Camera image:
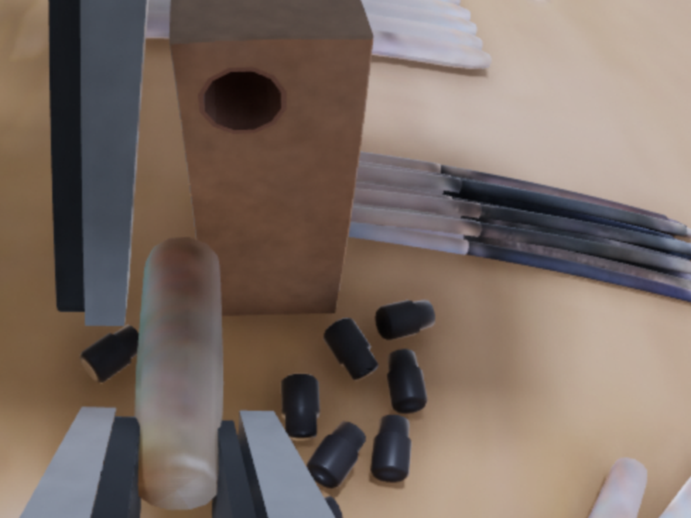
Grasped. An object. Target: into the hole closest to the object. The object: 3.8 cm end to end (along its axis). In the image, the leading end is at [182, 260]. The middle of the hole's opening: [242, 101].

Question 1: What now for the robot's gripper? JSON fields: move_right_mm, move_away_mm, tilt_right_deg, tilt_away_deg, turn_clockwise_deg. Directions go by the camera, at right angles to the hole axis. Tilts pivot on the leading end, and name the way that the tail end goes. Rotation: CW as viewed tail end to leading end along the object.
{"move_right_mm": 9.5, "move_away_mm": -8.0, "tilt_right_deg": 0, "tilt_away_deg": 12, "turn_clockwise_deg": 0}
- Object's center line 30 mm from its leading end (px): [178, 430]
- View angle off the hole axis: 39°
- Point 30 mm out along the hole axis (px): [252, 246]
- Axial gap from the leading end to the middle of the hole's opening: 26 mm
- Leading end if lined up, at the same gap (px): [251, 223]
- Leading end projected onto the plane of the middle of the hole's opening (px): [184, 139]
